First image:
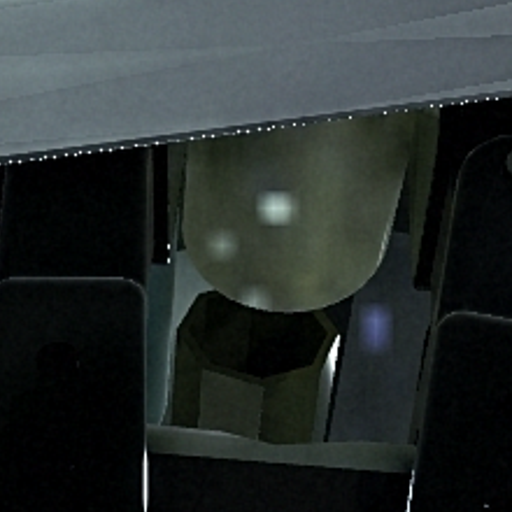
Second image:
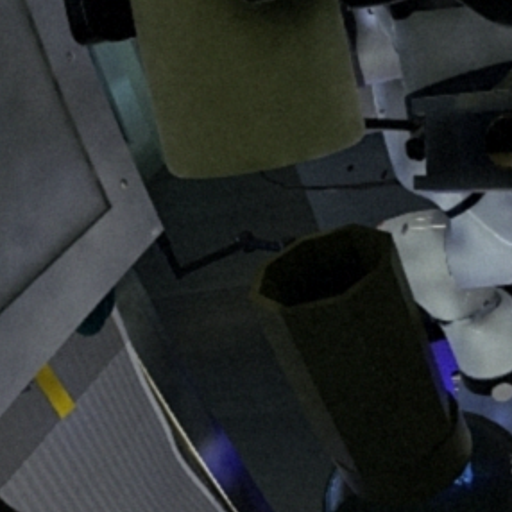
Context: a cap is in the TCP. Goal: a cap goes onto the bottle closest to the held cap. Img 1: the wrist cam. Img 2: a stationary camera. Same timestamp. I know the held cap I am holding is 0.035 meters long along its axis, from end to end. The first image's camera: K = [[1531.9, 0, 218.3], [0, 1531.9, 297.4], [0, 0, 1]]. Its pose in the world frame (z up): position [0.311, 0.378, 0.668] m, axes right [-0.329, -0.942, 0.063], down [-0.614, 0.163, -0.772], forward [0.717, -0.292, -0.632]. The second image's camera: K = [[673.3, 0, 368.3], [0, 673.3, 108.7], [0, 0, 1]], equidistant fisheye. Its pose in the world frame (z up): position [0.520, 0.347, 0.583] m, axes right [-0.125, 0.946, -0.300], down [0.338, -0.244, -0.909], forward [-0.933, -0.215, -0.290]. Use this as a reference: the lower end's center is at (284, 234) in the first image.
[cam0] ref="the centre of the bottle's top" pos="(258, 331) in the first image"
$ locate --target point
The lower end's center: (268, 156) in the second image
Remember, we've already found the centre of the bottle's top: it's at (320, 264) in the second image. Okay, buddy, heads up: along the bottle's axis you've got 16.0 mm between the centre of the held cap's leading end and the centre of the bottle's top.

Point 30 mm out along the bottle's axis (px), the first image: (278, 134)
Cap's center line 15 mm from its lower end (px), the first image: (294, 150)
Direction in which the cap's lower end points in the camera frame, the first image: [-0.04, 0.60, 0.80]
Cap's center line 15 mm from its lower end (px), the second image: (245, 37)
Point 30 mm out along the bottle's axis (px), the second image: (238, 50)
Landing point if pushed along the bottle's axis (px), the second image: (310, 262)
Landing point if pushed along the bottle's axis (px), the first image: (273, 334)
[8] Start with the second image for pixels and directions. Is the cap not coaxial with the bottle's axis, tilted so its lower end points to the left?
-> Yes
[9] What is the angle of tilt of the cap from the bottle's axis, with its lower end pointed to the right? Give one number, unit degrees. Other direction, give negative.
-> -10
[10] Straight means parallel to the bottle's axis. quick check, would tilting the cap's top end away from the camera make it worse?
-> yes
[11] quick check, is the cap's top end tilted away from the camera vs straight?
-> yes
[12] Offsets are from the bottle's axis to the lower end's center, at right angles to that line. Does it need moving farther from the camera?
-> No.
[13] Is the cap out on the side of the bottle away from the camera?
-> Yes
